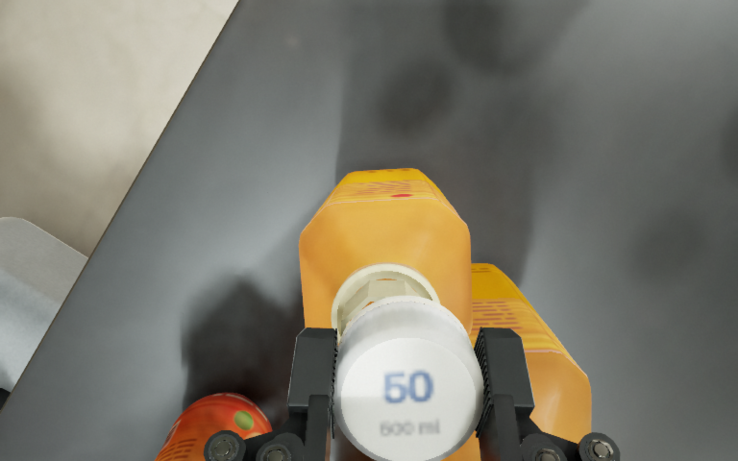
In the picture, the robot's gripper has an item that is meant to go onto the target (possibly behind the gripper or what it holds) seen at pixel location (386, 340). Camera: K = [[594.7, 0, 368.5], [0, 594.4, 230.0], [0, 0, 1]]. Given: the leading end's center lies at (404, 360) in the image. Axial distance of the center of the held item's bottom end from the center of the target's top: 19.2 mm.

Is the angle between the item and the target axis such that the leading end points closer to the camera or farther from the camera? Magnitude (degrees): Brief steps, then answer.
If it were straight, the item would be seen about 23° from end-on
It's seen about 24° from end-on
Its tail end leans 24 - 23 = 1° farther from the camera, so its leading end points closer to the camera
=> Closer, 1°
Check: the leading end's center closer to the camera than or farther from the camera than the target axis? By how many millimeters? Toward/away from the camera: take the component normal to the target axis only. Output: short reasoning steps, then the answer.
Leading end at (404, 360), target at (386, 340)
Gap along the axis ≈ 19.2 mm
Pushed straight on, it lands at (402, 332)
Its miss has a component of 7.8 px closer to the camera
Scale that way ≈ 3.52 px/mm
Offset = 7.8 / 3.52 = 2.2 mm
=> Closer, 2.2 mm
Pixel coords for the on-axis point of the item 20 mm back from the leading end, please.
(408, 399)
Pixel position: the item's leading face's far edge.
(407, 422)
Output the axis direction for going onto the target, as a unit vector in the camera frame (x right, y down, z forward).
[0.03, -0.18, 0.98]
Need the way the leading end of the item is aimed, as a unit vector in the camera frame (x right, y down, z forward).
[0.02, -0.19, 0.98]
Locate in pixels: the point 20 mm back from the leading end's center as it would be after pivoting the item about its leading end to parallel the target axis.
(407, 398)
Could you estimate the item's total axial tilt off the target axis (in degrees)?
1°
